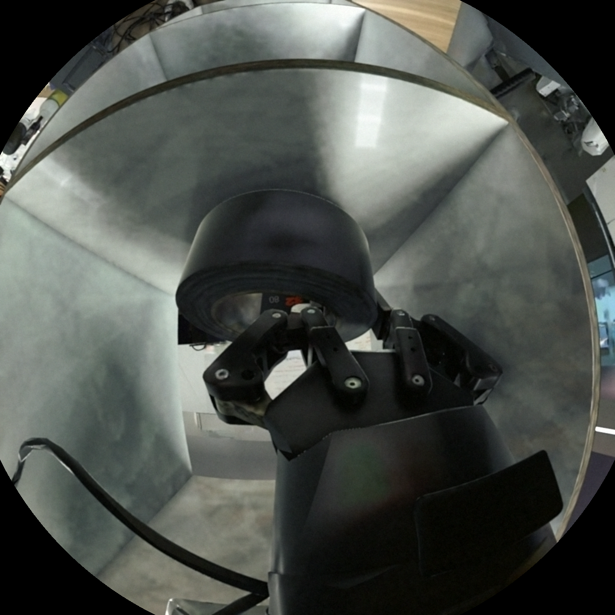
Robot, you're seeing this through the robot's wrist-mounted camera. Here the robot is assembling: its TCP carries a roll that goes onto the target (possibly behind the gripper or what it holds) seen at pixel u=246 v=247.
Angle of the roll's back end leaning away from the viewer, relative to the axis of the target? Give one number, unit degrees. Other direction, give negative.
-14

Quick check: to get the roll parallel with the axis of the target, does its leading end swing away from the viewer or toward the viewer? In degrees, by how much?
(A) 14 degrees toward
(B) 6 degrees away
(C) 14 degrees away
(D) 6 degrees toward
A

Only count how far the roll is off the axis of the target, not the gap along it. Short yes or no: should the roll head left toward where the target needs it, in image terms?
Yes

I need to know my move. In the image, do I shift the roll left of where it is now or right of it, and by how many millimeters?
Left of it, 27 mm

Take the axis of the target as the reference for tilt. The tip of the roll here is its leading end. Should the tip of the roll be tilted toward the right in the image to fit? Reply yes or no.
no

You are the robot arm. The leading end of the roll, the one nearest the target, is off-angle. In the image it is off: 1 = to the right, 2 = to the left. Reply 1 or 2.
1

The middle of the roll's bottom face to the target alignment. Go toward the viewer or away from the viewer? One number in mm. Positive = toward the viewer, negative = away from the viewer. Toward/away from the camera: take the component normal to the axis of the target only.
-25

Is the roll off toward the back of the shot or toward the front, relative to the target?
Toward the front
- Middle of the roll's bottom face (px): (280, 260)
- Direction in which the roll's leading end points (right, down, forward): [0.02, -0.90, 0.44]
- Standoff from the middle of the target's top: 23 mm
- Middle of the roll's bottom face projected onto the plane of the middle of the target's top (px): (279, 233)
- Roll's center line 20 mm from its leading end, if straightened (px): (281, 286)
